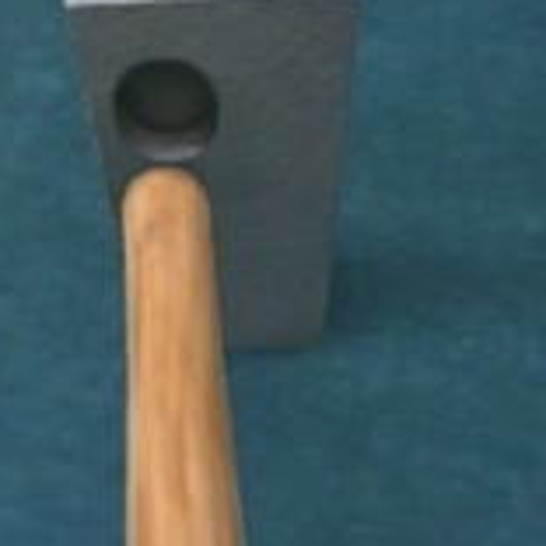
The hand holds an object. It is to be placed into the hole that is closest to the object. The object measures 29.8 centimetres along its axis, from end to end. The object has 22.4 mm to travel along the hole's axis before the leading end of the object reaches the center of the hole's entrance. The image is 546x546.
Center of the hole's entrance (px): (165, 112)
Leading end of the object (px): (166, 207)
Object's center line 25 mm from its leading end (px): (170, 280)
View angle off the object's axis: 41 deg
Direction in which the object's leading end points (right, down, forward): [-0.08, -0.74, 0.67]
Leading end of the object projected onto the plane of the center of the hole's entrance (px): (168, 145)
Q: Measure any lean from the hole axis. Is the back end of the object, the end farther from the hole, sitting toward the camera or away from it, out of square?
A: Toward the camera
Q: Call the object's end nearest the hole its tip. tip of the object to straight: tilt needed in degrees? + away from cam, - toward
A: -5°
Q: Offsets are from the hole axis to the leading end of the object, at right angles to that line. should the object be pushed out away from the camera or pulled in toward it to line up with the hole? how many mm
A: pulled in toward the camera, 11 mm
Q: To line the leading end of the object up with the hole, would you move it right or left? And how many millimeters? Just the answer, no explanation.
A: 1 mm left
